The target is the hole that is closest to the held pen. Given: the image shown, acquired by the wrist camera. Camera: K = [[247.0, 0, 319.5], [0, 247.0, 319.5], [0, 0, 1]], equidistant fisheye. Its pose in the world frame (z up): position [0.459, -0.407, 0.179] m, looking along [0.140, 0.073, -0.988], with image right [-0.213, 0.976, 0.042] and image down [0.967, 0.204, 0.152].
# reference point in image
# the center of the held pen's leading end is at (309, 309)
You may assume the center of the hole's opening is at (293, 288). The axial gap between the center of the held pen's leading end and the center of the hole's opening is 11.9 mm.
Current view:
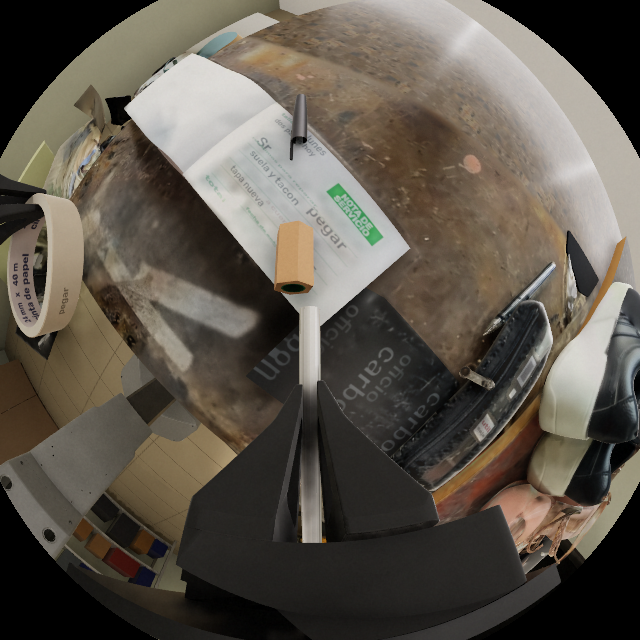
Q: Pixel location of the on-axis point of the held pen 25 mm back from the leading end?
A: (309, 359)
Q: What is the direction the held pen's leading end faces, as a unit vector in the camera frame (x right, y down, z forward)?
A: [-0.01, -0.97, 0.24]
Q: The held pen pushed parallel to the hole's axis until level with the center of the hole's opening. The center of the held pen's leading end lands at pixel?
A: (309, 286)
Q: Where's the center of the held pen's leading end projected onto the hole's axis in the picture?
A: (292, 310)
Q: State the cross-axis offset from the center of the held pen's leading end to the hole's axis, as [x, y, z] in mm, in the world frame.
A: [2.6, -8.2, -2.0]
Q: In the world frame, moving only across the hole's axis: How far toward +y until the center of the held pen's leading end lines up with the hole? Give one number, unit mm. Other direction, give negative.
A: -8.2
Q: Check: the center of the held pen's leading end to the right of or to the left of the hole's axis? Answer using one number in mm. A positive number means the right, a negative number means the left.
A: 8.5
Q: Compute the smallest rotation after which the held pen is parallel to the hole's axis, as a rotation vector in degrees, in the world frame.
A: [0, 0, 0]
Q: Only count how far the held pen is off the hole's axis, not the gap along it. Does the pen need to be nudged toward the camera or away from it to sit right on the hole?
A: Away from it
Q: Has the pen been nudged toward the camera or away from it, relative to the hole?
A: Toward it
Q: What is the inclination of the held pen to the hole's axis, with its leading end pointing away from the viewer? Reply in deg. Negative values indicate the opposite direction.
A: 0
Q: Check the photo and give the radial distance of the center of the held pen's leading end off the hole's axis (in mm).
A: 8.9
